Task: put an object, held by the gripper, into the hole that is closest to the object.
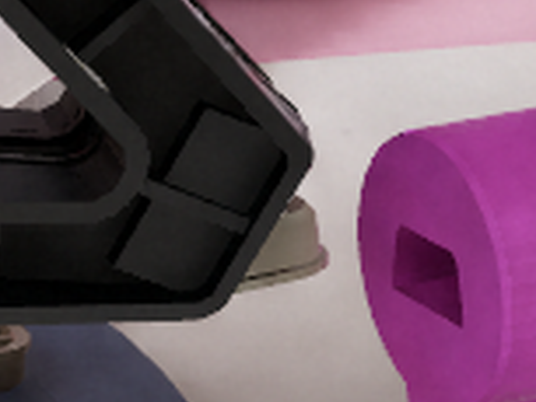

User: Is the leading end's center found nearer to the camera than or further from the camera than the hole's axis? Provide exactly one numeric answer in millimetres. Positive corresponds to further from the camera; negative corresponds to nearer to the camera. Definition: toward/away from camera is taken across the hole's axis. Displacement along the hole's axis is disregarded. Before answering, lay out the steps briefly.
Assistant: Leading end at (314, 220), hole at (426, 273)
Gap along the axis ≈ 6.2 mm
Pushed straight in, it lands at (397, 205)
Its miss has a component of 14.8 px further from the camera
Scale that way ≈ 7.1 px/mm
Offset = 14.8 / 7.1 = 2.1 mm
So: +2.1
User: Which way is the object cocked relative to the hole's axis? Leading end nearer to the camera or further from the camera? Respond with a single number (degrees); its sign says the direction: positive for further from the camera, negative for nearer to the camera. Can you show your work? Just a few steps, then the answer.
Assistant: If it were straight, the object would be seen about 64° from end-on
It's seen about 65° from end-on
Its tail end leans 65 - 64 = 1° further from the camera, so its leading end points nearer to the camera
So: -1
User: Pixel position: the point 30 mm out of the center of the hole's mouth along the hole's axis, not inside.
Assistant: (7, 356)
